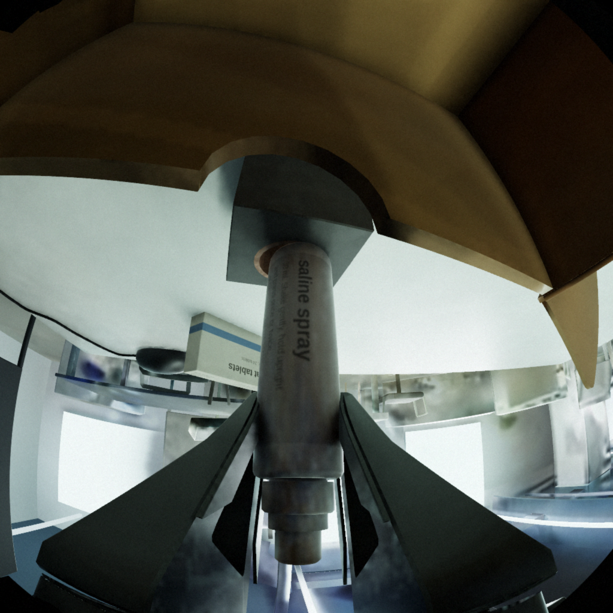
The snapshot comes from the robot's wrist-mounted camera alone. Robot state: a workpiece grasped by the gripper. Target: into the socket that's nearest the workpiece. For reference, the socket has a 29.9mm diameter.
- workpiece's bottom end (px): (300,263)
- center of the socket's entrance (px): (291,264)
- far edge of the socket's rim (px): (291,281)
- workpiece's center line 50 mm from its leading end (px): (299,364)
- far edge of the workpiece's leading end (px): (299,282)
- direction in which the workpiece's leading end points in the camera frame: [0.00, -0.80, 0.60]
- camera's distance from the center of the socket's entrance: 13.7 cm
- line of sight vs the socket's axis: 55°
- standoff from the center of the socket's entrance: 2.2 mm
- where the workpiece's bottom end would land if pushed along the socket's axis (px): (300,259)
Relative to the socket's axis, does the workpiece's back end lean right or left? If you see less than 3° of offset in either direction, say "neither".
neither
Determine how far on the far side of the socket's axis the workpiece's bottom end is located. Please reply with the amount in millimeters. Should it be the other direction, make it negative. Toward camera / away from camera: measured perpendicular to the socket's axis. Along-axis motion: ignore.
-4.4
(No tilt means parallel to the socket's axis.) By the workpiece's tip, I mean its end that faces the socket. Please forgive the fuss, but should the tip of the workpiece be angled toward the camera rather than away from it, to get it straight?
Yes
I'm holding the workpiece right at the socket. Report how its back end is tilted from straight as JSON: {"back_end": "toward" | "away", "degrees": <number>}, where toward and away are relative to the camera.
{"back_end": "toward", "degrees": 11}
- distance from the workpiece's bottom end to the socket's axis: 6.1 mm
